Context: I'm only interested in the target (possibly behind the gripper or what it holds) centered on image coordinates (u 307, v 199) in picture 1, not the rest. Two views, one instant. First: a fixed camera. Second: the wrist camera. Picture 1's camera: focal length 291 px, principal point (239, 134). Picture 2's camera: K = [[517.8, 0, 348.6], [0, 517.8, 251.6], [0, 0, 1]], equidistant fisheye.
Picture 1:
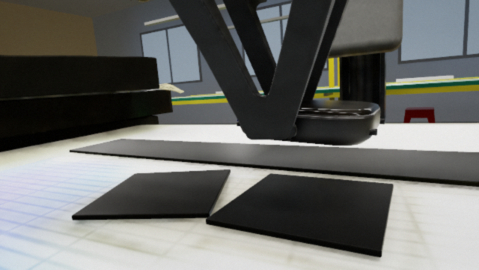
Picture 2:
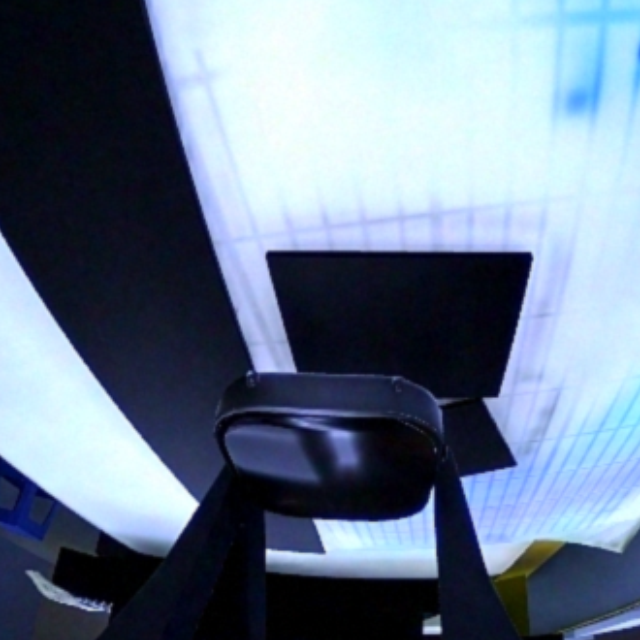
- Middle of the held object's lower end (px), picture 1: (308, 135)
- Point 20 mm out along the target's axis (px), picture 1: (305, 145)
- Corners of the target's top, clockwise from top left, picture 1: (204, 218), (270, 172), (394, 183), (382, 255)
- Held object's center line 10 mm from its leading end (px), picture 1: (309, 110)
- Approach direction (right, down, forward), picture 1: [0.07, 0.98, 0.16]
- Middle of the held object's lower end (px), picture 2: (334, 429)
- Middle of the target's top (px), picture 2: (401, 341)
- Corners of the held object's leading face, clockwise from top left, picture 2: (226, 362), (433, 369), (415, 475), (264, 468)
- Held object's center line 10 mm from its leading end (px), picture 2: (330, 473)
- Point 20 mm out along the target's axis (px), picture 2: (401, 419)
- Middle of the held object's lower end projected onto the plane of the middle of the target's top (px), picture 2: (341, 348)
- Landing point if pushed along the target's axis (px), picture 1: (310, 186)
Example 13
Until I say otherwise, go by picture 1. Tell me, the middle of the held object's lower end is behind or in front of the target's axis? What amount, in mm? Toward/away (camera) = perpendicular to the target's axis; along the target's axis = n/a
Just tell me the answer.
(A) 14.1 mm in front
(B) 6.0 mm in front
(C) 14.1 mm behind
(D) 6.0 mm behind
C
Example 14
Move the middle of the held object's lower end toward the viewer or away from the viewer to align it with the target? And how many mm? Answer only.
14.1 mm toward
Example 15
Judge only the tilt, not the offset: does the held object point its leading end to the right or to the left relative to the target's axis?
Left
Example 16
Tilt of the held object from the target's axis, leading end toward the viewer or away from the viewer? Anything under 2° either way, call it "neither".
neither
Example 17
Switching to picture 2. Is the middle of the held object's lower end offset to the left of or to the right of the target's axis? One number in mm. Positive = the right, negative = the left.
-13.7
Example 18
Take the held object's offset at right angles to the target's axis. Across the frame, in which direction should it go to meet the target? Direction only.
right
